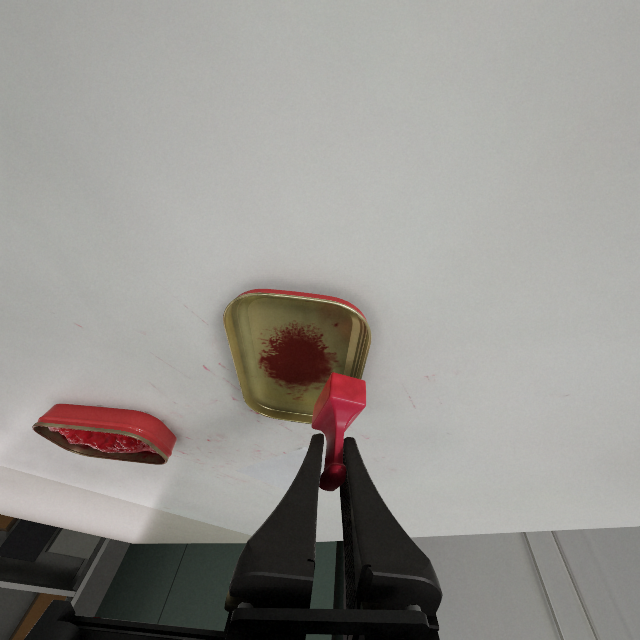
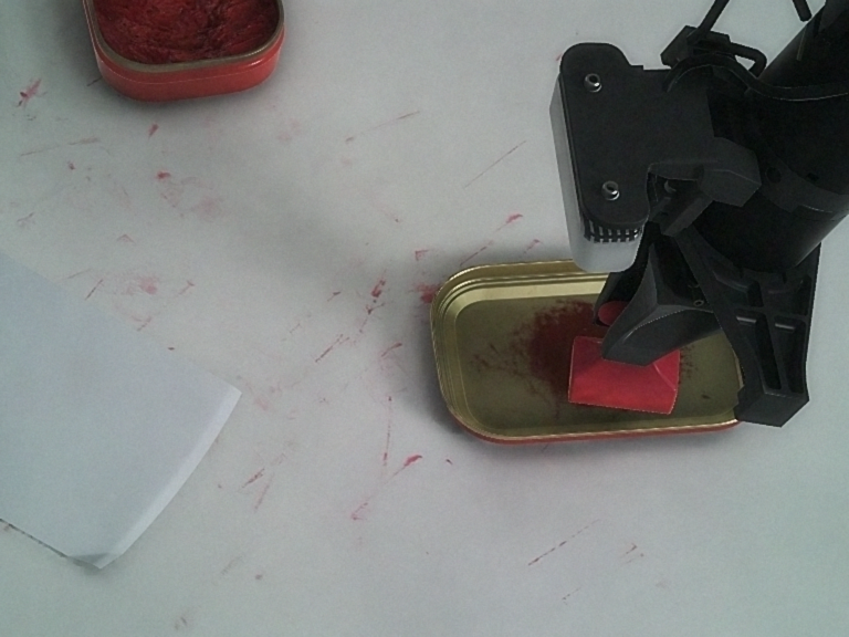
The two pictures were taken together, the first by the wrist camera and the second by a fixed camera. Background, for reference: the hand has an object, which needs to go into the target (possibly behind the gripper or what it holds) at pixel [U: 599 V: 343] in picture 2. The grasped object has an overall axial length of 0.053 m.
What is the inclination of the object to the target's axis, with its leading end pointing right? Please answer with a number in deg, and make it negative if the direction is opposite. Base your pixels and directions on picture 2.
0
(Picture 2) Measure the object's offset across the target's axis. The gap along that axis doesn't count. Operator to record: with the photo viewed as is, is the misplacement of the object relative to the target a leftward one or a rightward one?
Rightward
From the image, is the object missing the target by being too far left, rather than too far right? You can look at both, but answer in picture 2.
No
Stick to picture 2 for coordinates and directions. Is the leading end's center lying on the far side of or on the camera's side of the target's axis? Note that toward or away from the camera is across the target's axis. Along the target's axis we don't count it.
camera's side
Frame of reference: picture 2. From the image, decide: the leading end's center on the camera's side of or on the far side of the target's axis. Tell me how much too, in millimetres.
camera's side, 26 mm
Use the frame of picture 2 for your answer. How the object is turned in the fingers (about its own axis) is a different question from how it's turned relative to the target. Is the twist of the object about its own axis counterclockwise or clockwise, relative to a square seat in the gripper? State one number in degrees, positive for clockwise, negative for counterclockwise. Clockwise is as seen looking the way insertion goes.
13
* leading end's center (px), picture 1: [338, 393]
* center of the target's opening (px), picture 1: [296, 375]
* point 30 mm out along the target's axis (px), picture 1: [287, 417]
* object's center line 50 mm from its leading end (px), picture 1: [331, 481]
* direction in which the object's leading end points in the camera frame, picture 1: [0.11, -0.68, 0.73]
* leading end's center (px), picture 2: [620, 386]
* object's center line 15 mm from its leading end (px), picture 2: [625, 365]
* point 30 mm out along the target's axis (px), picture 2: [608, 299]
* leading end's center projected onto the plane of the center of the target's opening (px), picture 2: [617, 401]
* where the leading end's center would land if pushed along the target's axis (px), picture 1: [339, 379]
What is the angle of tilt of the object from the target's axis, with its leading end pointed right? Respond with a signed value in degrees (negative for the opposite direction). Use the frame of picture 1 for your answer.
0
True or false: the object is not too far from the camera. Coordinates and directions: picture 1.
True
